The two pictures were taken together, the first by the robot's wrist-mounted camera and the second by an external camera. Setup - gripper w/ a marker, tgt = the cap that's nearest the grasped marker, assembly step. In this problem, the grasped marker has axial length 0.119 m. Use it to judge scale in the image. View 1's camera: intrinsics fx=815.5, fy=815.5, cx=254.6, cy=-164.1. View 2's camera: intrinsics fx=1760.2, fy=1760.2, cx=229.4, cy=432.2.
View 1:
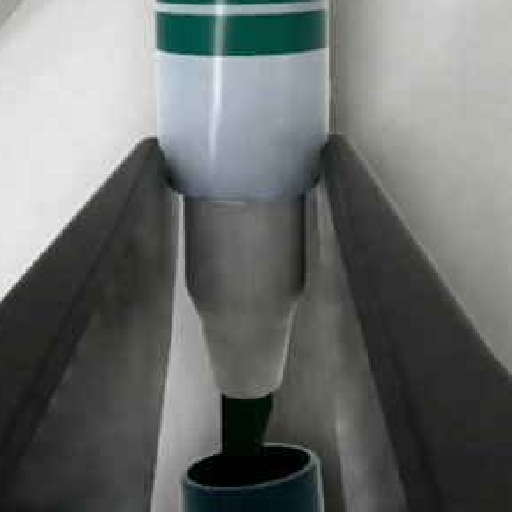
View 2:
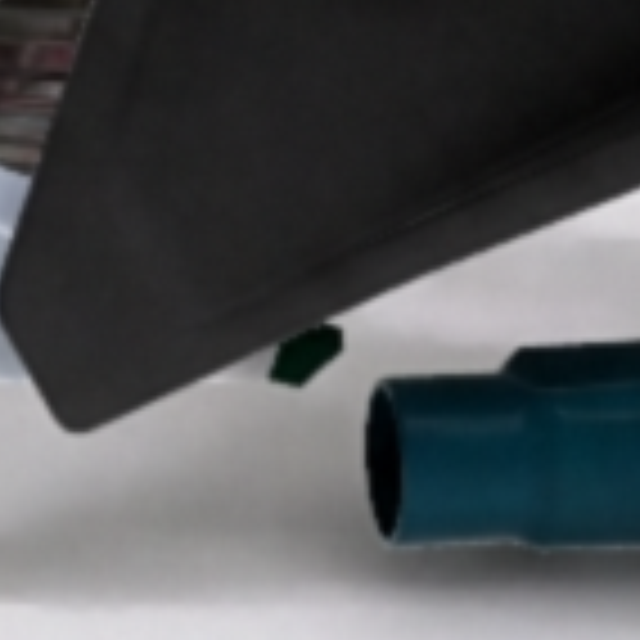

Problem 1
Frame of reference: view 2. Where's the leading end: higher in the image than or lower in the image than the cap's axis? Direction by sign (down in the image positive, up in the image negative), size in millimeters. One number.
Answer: -9
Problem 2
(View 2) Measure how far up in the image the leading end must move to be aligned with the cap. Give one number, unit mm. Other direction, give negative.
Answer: -9
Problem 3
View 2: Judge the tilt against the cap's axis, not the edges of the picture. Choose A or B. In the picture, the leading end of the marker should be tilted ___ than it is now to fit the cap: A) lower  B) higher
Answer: B
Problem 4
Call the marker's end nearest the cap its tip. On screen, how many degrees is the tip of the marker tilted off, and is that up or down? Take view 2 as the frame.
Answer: 16°, down
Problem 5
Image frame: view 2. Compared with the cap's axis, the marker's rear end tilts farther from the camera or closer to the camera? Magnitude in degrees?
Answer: farther, 1°
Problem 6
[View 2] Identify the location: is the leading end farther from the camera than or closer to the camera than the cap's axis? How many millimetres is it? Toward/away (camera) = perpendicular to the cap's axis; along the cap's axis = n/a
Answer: closer, 2 mm
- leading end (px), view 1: [244, 446]
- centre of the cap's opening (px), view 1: [248, 465]
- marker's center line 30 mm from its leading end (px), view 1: [240, 106]
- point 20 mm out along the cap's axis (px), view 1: [230, 243]
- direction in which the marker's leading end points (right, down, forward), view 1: [0.02, 0.99, -0.13]
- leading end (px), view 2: [337, 353]
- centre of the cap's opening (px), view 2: [383, 463]
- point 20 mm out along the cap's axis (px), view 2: [138, 475]
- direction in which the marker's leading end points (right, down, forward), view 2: [0.96, 0.23, 0.12]
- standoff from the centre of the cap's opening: 4 mm
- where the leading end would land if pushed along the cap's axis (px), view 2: [384, 351]
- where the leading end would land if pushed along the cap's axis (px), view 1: [248, 497]
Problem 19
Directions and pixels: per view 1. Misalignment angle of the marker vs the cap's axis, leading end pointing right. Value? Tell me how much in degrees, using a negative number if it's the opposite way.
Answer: -4
